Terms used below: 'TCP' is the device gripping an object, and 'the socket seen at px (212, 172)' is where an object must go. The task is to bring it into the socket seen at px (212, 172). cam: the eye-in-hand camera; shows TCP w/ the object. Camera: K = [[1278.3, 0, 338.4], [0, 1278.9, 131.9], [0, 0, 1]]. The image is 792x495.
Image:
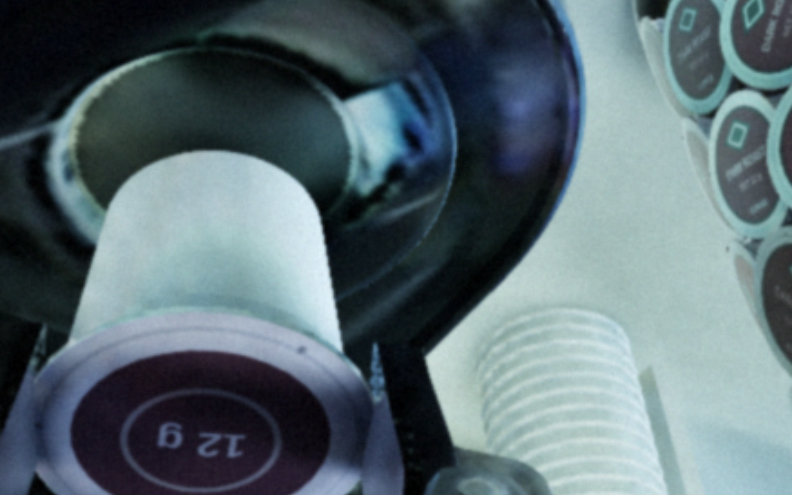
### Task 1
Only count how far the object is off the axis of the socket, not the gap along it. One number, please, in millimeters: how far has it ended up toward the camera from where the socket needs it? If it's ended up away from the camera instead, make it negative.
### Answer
-4.4 mm

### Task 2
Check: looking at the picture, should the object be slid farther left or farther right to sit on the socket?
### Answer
Farther left

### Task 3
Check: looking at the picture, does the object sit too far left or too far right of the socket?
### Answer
Too far right

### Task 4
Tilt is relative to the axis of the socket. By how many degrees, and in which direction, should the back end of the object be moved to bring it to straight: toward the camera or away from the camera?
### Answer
4°, away from the camera
